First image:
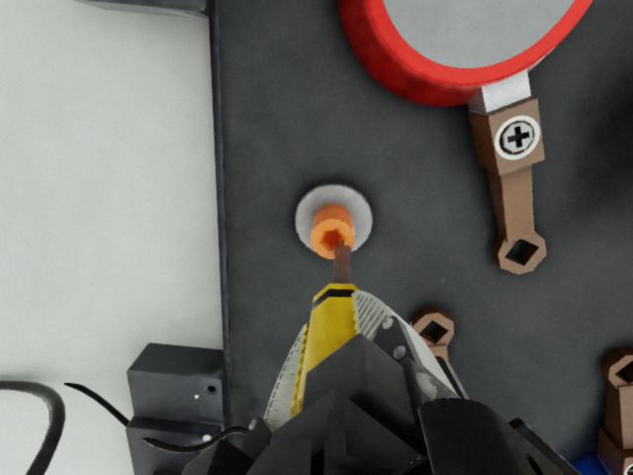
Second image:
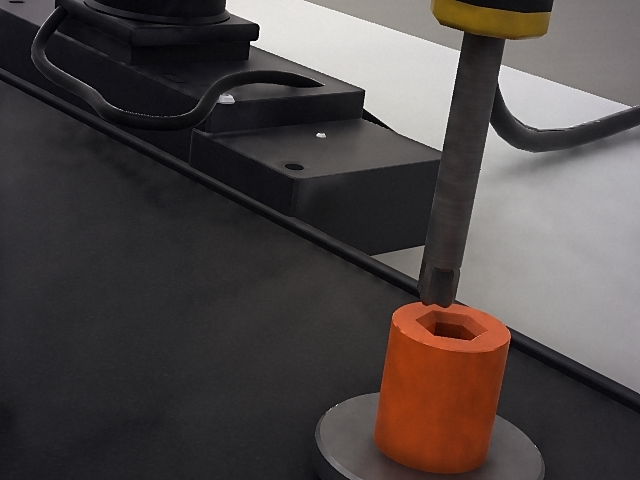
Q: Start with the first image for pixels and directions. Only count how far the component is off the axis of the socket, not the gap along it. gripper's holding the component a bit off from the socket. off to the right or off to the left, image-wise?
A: to the right
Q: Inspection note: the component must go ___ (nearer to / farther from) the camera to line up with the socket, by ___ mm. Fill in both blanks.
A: Nearer to, 1.6 mm
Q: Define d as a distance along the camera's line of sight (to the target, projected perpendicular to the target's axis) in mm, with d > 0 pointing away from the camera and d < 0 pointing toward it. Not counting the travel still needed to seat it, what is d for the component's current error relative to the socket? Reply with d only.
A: 1.6
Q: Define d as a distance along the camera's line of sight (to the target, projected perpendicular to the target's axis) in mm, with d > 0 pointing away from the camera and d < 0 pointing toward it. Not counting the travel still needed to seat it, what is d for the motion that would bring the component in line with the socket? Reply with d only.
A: -1.6
